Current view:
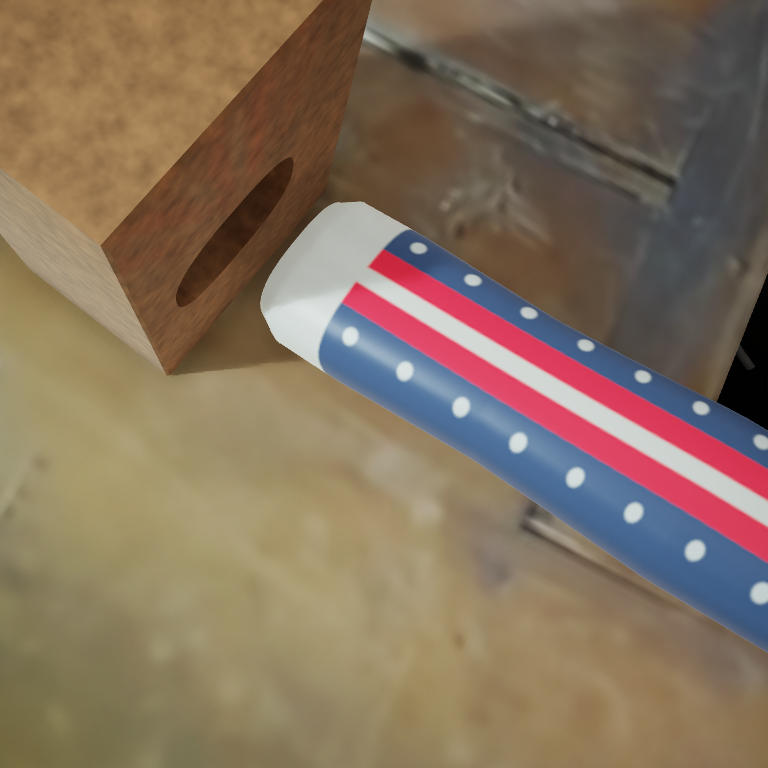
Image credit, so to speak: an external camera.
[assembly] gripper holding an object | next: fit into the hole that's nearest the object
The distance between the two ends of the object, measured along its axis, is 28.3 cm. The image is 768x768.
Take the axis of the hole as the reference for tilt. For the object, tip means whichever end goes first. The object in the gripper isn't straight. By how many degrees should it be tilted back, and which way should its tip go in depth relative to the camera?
19.3°, tip toward the camera
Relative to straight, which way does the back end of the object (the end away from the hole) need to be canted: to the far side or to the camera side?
Far side
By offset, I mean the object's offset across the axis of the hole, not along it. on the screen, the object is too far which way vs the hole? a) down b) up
b
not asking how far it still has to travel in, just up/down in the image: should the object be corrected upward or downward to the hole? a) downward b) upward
a
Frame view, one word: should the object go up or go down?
down
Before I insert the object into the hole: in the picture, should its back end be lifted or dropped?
Dropped
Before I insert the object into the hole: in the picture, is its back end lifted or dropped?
Lifted
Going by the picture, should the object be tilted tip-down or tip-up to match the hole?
tip-up
